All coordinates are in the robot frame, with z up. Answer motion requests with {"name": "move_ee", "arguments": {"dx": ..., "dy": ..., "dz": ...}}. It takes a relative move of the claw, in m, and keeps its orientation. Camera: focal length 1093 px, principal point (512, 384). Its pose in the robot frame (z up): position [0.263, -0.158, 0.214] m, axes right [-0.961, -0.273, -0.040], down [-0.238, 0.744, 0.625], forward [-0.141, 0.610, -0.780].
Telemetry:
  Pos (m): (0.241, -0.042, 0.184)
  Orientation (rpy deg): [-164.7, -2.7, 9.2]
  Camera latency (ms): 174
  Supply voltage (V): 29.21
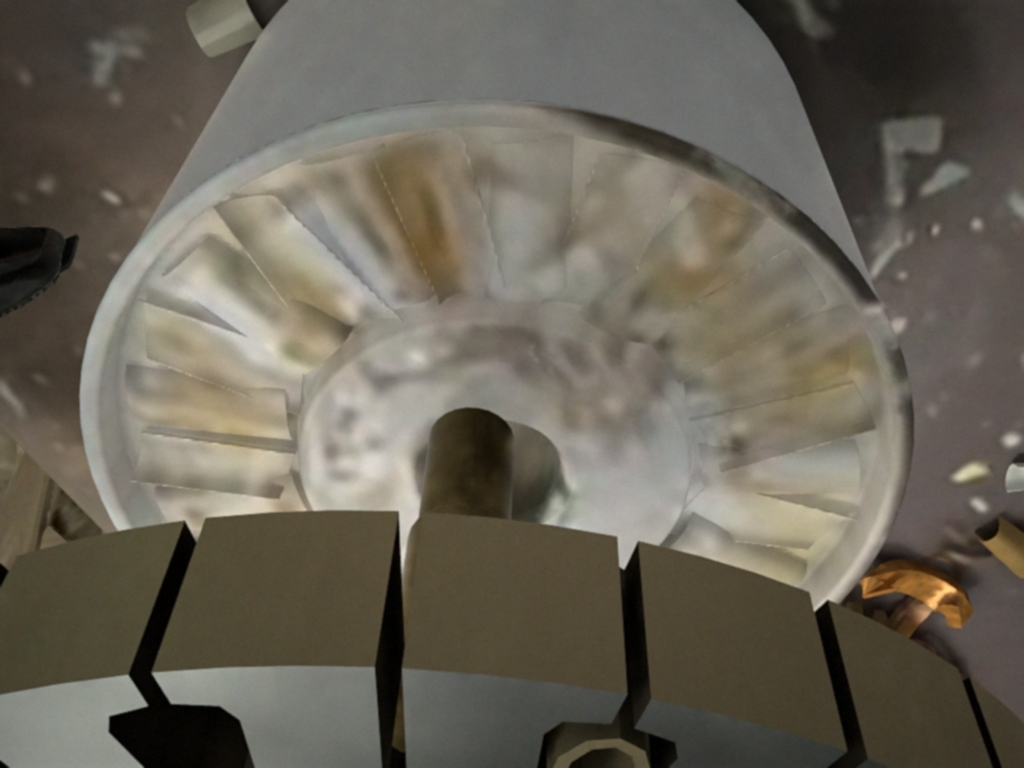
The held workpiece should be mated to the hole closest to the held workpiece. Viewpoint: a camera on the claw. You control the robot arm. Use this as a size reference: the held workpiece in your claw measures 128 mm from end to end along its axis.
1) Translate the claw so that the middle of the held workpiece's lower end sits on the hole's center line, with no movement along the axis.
{"name": "move_ee", "arguments": {"dx": -0.006, "dy": 0.010, "dz": 0.000}}

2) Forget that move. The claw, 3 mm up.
{"name": "move_ee", "arguments": {"dx": 0.000, "dy": 0.000, "dz": 0.003}}
